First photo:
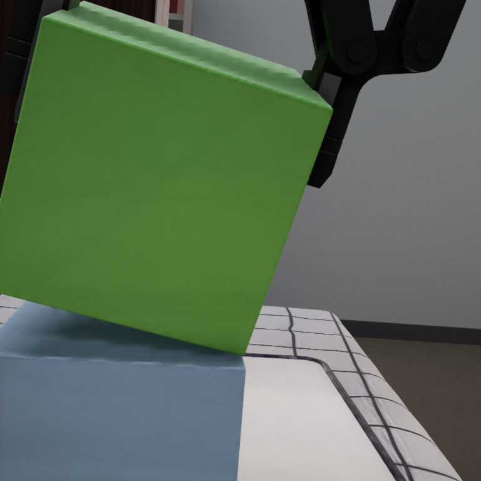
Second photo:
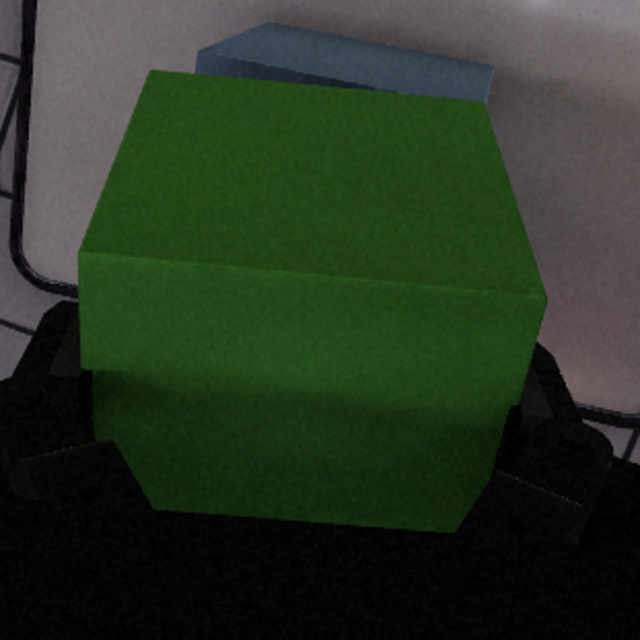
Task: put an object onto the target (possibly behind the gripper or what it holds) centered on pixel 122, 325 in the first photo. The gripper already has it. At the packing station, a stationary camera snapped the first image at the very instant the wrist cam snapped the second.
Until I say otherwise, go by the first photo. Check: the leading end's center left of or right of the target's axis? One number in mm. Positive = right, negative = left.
0.2
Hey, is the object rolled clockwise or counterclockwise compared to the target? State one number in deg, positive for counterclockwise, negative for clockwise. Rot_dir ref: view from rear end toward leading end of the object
3
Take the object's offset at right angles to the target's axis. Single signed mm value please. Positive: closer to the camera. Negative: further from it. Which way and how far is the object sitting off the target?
-3.6
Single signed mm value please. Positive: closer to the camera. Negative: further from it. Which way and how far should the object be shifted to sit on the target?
3.6
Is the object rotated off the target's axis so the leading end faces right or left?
left
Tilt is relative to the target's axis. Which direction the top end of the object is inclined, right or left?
It is inclined to the right.
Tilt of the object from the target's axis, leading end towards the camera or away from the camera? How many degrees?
14 degrees away
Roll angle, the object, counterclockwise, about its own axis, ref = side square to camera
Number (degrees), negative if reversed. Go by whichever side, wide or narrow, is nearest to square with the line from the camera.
2
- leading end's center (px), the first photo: (125, 274)
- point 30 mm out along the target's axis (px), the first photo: (128, 226)
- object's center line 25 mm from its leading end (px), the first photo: (147, 199)
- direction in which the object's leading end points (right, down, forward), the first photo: [-0.31, 0.90, 0.31]
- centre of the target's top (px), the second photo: (313, 218)
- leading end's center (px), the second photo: (302, 223)
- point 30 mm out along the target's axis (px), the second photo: (286, 258)
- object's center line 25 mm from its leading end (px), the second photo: (300, 286)
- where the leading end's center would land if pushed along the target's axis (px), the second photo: (315, 205)
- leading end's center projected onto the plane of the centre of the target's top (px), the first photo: (122, 322)
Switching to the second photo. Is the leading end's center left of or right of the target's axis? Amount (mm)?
0.5 mm right
